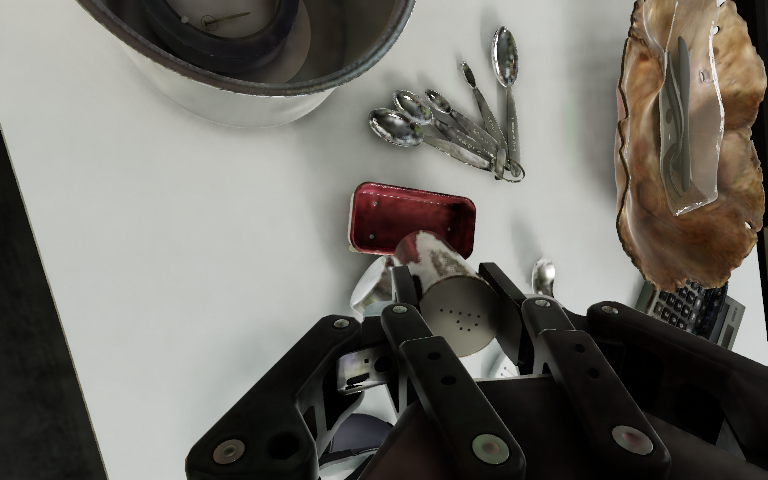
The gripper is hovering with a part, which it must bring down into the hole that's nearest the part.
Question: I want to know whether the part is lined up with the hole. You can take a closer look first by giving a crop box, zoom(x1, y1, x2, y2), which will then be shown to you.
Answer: zoom(200, 50, 630, 480)
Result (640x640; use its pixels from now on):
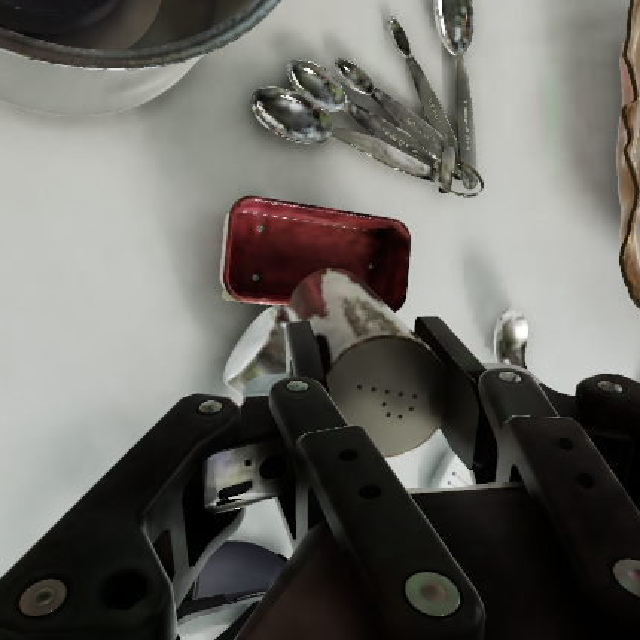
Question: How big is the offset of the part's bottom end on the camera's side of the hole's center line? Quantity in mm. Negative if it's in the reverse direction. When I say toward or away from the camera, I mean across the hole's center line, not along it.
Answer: 23.3
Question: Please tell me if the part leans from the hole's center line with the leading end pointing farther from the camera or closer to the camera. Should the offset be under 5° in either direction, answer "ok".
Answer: farther
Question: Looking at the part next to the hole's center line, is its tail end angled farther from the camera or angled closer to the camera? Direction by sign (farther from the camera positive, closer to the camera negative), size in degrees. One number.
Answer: -19
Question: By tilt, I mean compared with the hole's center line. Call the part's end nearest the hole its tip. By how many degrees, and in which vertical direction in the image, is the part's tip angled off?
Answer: 13° up
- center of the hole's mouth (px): x=324, y=258
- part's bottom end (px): x=330, y=310
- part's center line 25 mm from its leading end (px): x=343, y=329
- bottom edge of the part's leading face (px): x=328, y=350
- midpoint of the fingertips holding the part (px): x=360, y=347
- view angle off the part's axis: 18°
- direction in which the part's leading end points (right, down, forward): [-0.07, -0.22, 0.97]
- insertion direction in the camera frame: [-0.39, -0.01, 0.92]
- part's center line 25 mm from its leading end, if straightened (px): x=366, y=314
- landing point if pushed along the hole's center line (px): x=279, y=304
